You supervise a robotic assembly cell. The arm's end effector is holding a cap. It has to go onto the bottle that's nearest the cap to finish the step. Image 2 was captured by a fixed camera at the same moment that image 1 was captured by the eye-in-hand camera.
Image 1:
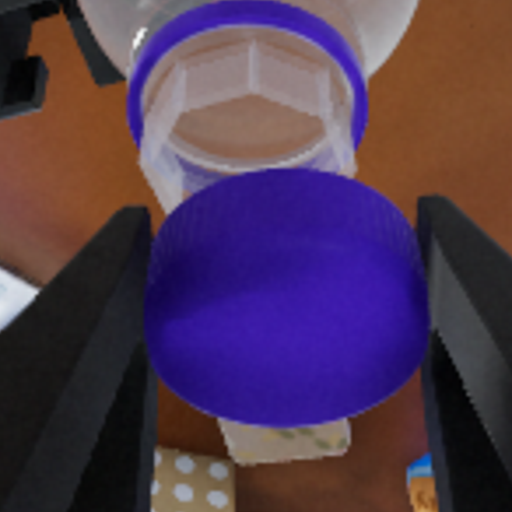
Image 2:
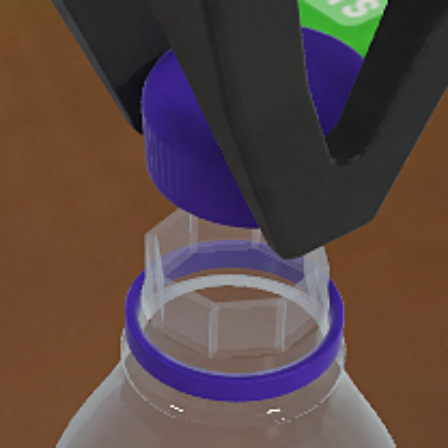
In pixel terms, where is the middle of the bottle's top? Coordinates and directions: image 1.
(247, 169)
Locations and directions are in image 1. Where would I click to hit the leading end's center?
(284, 270)
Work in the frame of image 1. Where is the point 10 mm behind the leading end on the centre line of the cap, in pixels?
(287, 337)
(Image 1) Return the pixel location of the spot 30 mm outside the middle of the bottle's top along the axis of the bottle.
(246, 380)
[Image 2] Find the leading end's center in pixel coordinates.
(260, 156)
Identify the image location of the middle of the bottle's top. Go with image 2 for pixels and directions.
(237, 250)
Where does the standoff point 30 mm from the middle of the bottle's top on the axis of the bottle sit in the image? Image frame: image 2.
(246, 56)
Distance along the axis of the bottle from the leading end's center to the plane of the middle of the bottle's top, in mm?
10.2 mm
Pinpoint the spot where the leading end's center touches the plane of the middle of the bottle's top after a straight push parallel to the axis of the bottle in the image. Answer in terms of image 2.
(257, 219)
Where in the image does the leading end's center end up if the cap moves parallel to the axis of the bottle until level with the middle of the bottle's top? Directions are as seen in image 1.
(282, 207)
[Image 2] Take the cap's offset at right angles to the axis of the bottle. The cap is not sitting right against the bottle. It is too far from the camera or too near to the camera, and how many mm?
Too far from the camera, by 6.7 mm.
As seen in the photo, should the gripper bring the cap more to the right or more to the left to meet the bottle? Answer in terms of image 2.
It should bring it more to the left.
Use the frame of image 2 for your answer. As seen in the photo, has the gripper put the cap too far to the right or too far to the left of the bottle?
It has put it too far to the right.
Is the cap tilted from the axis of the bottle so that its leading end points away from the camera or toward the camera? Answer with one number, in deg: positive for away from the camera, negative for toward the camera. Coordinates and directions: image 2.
1.7
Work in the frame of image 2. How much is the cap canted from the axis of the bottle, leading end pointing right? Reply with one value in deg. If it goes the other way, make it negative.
2.3
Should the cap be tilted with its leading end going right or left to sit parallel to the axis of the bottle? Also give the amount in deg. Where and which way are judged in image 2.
left, 2.3 deg
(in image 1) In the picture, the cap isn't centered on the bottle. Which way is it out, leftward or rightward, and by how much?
Rightward, 4.0 mm
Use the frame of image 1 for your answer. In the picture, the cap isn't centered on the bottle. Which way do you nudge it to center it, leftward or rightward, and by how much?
Leftward, 4.0 mm
